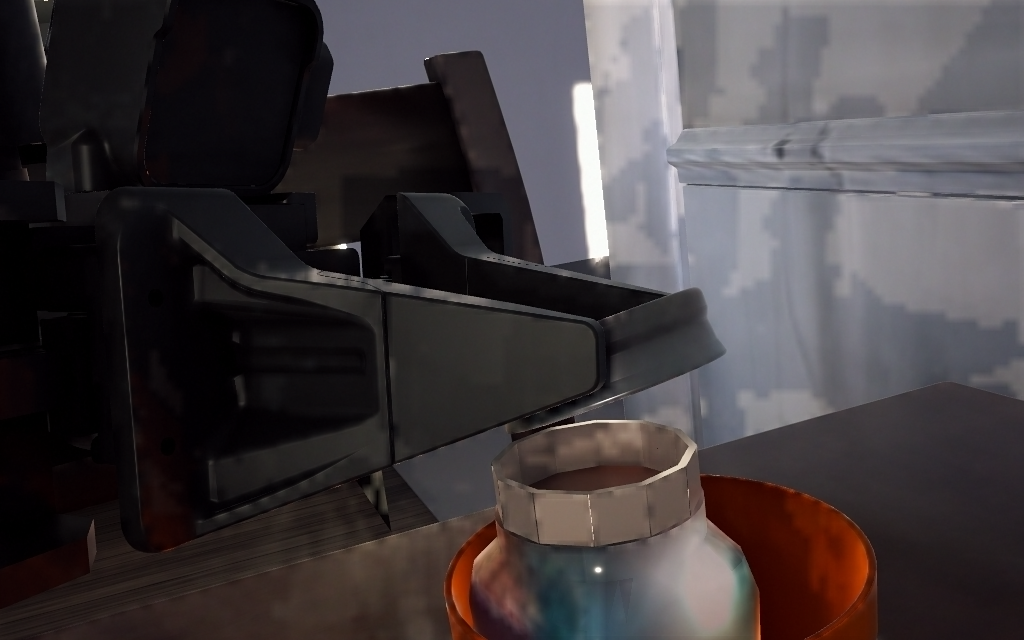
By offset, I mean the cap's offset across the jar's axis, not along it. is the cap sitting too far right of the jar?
yes

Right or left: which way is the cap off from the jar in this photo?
It's off to the right.

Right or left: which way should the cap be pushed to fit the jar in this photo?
It should be pushed to the left.

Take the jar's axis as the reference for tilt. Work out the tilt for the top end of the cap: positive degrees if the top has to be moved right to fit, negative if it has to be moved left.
+14°

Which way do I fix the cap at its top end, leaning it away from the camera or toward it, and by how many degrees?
Toward the camera, 14°

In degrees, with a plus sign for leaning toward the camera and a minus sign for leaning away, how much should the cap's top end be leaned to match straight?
+14°

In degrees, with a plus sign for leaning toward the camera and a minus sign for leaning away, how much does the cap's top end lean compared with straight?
-14°

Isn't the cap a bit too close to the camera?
No
